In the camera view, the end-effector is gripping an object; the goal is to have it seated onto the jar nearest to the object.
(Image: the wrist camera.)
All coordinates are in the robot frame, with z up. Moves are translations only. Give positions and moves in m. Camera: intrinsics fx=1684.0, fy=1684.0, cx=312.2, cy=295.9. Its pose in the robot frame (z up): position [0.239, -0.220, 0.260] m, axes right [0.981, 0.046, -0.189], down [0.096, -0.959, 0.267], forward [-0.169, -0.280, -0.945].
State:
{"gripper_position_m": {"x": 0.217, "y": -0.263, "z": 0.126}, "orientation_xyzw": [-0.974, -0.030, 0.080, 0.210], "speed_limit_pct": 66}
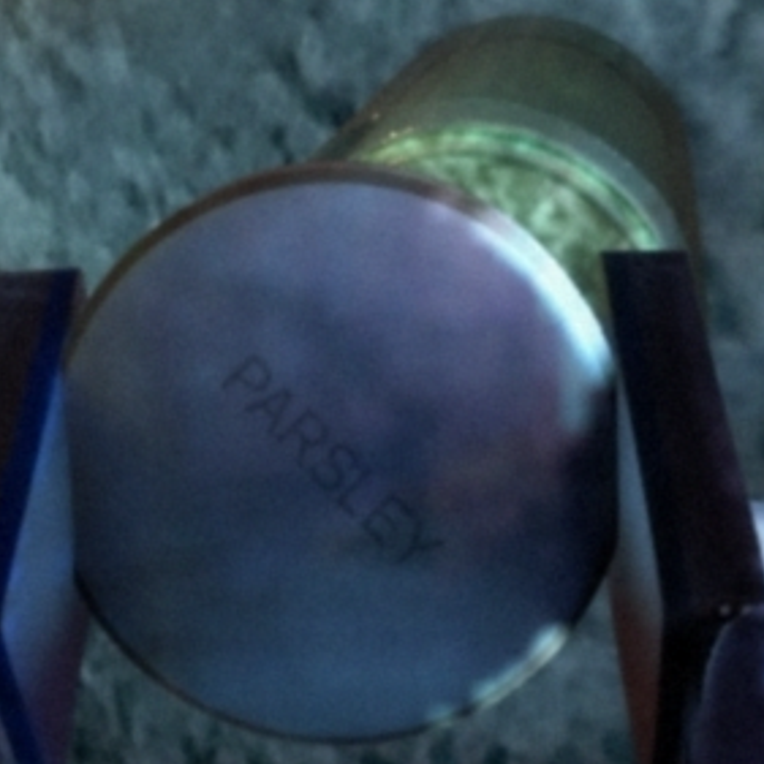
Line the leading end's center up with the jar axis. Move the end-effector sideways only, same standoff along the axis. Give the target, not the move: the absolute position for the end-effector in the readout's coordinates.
{"x": 0.225, "y": -0.260, "z": 0.126}
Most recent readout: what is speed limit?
66%
